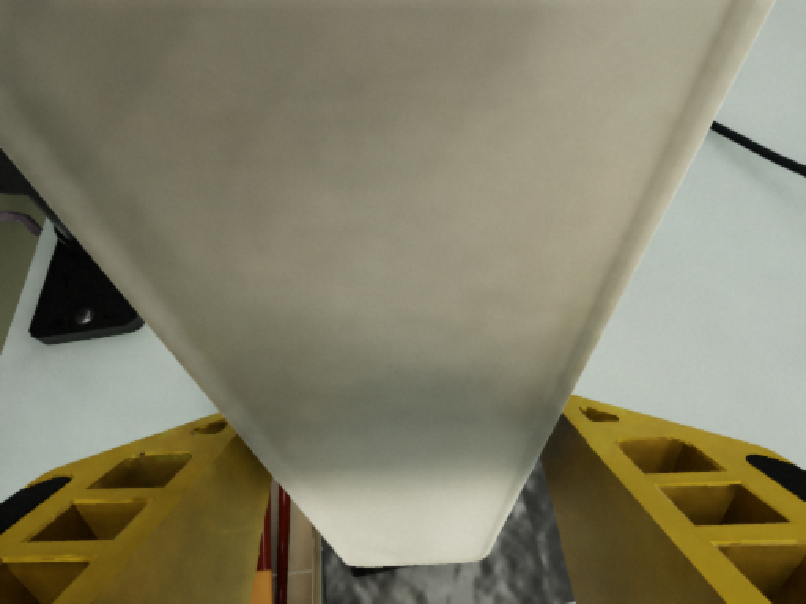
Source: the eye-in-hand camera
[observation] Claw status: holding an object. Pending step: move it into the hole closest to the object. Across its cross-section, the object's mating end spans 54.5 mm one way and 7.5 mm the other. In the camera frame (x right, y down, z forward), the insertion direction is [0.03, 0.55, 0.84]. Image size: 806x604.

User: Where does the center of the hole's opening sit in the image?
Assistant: (414,552)

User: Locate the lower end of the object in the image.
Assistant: (415,554)

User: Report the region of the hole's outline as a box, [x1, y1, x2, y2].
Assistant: [349, 527, 480, 578]

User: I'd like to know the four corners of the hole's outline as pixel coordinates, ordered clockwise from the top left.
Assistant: (349,552), (475,527), (480,552), (351,578)

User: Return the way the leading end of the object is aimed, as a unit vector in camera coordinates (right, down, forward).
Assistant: [0.05, 0.62, 0.79]

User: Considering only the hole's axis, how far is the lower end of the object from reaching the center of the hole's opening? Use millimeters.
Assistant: Unclear when looking along the axis: about 9 to 33 mm. A look from the side would help.

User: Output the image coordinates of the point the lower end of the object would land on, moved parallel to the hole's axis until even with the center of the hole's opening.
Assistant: (415,559)

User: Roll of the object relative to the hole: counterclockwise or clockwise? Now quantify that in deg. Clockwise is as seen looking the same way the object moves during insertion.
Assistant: clockwise, 7°

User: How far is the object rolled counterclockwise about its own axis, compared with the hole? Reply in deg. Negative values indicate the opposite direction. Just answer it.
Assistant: -7

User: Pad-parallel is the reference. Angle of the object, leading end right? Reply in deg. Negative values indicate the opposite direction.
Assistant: 0

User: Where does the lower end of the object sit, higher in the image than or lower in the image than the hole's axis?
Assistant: lower

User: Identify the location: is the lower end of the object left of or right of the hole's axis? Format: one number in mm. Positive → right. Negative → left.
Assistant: 0.5

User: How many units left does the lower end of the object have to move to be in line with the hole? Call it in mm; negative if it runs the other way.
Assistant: 0.5

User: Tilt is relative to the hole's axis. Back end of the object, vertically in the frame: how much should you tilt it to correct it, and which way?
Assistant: 5°, down

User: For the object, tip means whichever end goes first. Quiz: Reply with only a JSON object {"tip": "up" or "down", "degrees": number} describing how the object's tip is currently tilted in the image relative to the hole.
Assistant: {"tip": "down", "degrees": 5}

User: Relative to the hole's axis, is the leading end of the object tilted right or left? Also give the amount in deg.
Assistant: right, 1°

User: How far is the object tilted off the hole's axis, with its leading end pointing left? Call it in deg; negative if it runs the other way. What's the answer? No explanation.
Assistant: -1
